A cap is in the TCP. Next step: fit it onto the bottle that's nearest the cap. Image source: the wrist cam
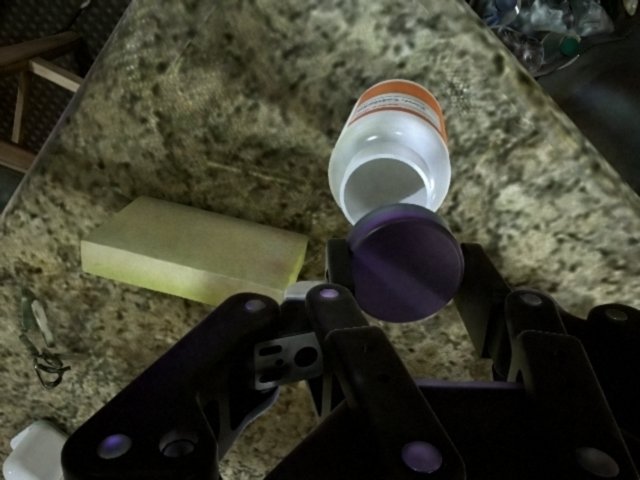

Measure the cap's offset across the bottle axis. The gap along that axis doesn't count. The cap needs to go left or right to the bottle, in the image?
Left

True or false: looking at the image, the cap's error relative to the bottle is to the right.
True

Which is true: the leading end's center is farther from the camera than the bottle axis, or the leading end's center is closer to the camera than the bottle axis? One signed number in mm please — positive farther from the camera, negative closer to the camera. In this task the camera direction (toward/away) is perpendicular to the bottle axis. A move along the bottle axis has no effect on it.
12.8

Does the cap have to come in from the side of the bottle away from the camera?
Yes

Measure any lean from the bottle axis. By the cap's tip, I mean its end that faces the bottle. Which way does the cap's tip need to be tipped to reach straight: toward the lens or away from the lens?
Toward the lens, by 4°.

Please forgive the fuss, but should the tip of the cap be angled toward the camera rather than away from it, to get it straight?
Yes
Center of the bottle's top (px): [384, 197]
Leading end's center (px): [397, 255]
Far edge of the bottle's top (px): [380, 238]
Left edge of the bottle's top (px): [339, 193]
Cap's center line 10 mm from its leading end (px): [402, 269]
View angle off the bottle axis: 23 deg
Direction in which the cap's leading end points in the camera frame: [-0.02, -0.42, 0.91]
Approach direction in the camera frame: [0.17, -0.47, 0.87]
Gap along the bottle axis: 19.7 mm
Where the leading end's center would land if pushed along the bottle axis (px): [399, 230]
